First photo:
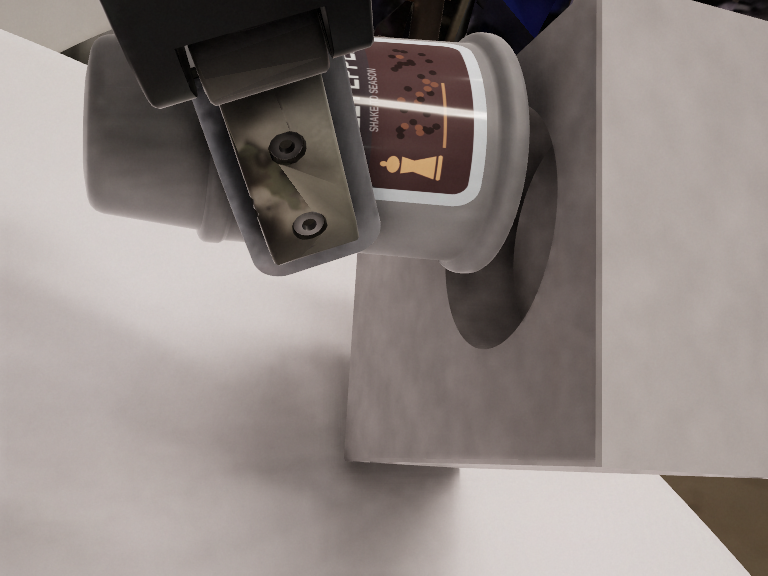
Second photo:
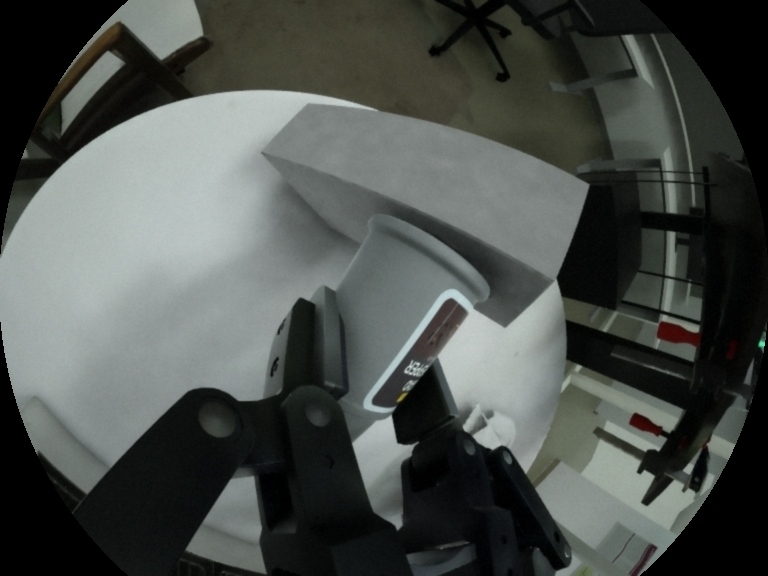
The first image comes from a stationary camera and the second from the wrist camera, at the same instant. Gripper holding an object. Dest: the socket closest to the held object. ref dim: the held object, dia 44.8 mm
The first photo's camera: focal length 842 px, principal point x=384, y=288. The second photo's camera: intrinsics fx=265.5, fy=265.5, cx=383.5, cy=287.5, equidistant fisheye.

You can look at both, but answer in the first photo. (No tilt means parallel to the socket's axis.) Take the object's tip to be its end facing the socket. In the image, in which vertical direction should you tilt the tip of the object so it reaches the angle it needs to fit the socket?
Down
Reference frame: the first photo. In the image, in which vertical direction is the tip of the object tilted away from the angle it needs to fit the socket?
Up
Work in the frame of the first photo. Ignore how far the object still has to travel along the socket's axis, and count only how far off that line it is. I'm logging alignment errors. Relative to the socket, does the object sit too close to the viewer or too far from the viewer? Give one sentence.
It sits too far from the viewer.
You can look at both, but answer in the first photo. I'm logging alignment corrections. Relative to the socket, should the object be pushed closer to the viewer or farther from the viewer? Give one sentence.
It should be pushed closer to the viewer.
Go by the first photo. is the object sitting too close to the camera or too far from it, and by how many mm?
too far from the camera, 6.0 mm
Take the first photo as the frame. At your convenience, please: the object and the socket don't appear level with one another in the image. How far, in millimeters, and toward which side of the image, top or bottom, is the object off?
Toward the top, 12.7 mm
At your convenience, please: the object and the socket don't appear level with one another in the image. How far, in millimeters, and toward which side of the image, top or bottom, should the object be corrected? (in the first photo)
Toward the bottom, 12.7 mm
